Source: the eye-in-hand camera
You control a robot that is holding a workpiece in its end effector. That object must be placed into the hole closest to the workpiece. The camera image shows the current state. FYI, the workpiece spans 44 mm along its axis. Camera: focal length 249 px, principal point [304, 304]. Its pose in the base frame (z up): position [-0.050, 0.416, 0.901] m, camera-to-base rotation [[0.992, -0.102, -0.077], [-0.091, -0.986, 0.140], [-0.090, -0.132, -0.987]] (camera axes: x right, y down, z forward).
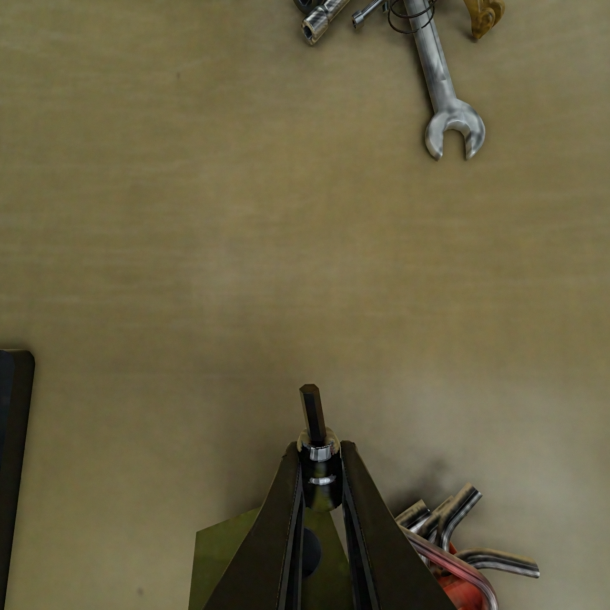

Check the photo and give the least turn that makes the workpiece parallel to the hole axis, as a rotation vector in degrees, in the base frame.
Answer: [1, 0, 1]
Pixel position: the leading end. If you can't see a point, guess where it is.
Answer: [321, 492]
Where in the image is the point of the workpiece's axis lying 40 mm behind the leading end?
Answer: [311, 398]
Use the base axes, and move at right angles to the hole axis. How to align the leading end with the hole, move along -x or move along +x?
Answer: -x
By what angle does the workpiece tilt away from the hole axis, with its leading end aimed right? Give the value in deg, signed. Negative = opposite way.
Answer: -1
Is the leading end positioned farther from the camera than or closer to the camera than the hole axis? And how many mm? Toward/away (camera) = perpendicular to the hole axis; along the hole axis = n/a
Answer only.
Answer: Farther, 4.8 mm
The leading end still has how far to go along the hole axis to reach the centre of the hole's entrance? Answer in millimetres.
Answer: 17.8 mm
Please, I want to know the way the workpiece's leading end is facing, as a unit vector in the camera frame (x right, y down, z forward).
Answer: [0.10, 0.95, 0.29]
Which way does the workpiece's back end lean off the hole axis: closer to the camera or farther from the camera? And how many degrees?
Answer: Farther, 1 deg
